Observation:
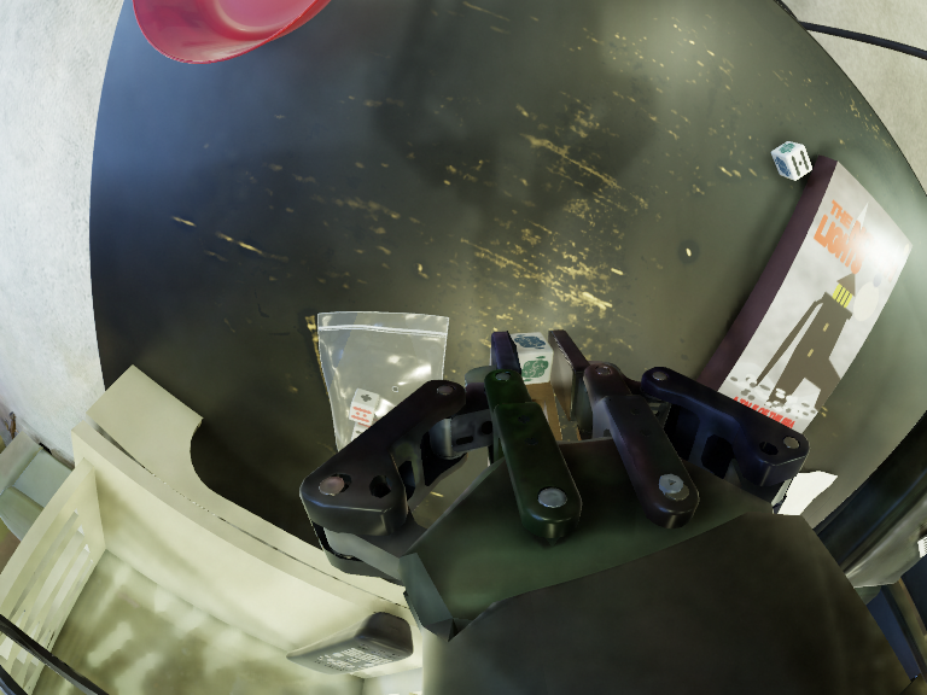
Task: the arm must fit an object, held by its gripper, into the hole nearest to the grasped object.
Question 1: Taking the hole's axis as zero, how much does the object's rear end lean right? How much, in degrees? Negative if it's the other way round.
0.2
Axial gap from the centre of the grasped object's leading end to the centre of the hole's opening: 0.0244 m
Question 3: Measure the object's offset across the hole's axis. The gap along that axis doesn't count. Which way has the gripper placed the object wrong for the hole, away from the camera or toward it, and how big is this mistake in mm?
Toward the camera, 4.3 mm.
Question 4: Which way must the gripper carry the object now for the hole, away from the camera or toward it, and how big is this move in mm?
Away from the camera, 4.3 mm.
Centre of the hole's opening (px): (525, 412)
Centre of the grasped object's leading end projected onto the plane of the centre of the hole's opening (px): (520, 417)
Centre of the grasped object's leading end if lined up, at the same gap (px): (531, 369)
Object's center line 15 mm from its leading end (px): (530, 343)
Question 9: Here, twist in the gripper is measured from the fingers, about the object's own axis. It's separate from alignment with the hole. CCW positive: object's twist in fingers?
+8.1°
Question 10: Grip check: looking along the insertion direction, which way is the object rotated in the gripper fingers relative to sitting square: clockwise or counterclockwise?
Counterclockwise
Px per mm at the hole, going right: 2.2
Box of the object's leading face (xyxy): [502, 362, 550, 387]
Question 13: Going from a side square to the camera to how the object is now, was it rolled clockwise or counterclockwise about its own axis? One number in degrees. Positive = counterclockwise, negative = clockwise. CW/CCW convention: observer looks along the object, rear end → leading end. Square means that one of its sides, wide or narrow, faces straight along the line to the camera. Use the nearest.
21.8
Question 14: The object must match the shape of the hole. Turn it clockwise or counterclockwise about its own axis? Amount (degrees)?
Clockwise, 13.2 degrees
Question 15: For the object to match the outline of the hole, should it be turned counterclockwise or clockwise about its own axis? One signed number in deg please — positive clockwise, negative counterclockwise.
13.2
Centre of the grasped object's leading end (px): (526, 374)
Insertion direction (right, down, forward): [-0.02, 0.85, 0.52]
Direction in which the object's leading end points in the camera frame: [-0.03, 0.85, 0.52]
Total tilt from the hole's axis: 0.2 degrees
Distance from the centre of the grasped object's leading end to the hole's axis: 0.0048 m
